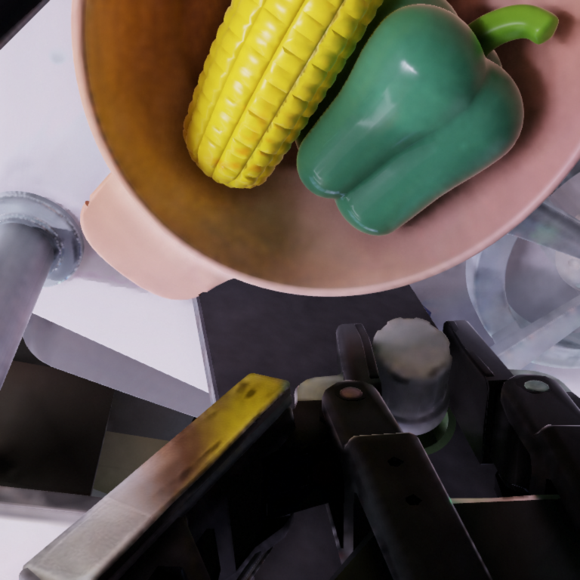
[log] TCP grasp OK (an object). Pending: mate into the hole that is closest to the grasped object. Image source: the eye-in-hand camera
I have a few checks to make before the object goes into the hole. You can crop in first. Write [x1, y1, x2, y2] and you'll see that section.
[300, 300, 500, 500]
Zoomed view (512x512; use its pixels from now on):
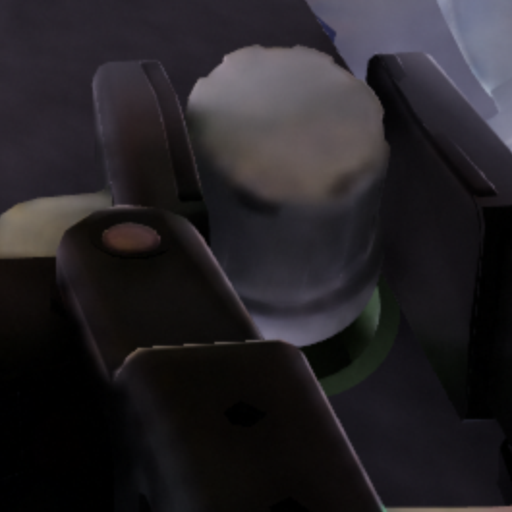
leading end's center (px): (264,243)
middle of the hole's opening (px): (254,281)
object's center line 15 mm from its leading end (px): (278,173)
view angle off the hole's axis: 43°
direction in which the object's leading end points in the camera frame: [0.05, 0.61, 0.79]
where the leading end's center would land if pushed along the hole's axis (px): (256,281)
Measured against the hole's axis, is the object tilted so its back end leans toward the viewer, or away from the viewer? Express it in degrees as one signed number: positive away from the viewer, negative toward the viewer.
-16
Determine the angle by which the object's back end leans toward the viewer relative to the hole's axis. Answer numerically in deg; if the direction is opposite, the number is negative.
16
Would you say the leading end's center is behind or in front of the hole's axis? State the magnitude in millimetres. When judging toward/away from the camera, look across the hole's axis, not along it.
0.1 mm behind
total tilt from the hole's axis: 16°
